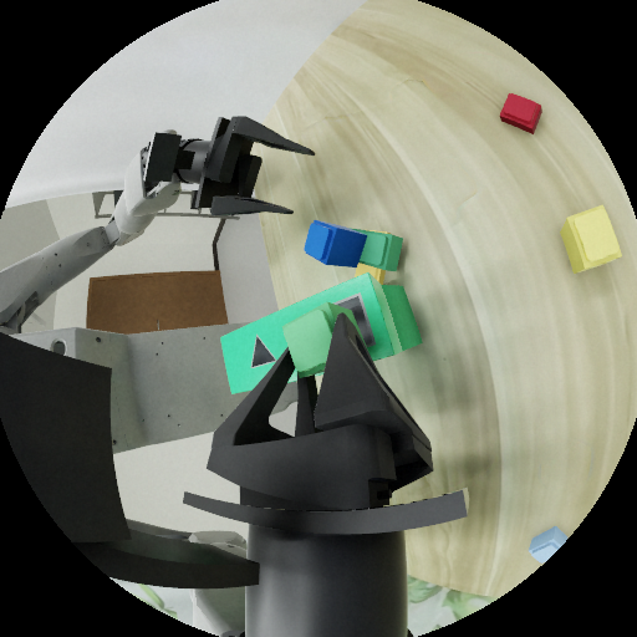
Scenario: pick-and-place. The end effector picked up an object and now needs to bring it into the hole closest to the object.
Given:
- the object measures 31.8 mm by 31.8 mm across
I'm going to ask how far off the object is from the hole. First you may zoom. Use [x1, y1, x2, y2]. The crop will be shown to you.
[270, 290, 420, 440]
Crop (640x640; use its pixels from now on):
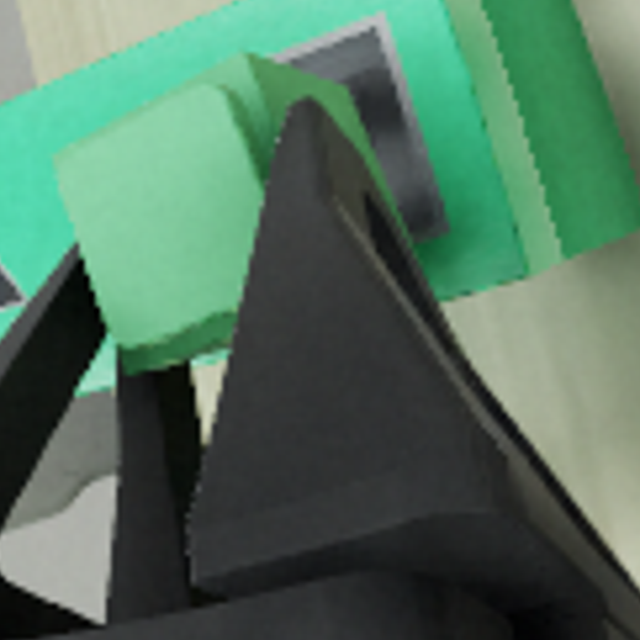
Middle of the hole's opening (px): (313, 156)
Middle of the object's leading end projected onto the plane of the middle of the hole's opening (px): (301, 217)

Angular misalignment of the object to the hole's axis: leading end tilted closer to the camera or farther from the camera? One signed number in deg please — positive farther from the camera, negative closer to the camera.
0
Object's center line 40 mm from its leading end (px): (176, 218)
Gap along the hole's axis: 1.5 mm

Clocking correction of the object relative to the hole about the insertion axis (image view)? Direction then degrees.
CW 7 deg
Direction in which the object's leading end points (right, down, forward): [0.46, 0.08, 0.88]

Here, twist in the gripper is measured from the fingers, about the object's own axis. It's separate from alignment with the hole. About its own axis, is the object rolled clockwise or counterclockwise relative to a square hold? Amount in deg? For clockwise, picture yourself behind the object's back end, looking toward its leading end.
0 degrees
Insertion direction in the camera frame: [0.47, 0.08, 0.88]

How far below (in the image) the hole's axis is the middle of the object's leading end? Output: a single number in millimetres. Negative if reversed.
9.9

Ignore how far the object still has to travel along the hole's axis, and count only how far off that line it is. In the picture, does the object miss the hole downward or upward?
It misses downward in the picture.
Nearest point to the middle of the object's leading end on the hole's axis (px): (310, 155)

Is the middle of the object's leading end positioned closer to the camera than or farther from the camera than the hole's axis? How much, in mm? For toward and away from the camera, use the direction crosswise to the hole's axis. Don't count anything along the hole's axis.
Farther, 1.5 mm

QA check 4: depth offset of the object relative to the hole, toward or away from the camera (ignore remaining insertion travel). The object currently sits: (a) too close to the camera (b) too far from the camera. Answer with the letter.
b

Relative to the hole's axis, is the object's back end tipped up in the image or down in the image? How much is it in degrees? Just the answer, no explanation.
0 degrees
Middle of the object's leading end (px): (298, 217)
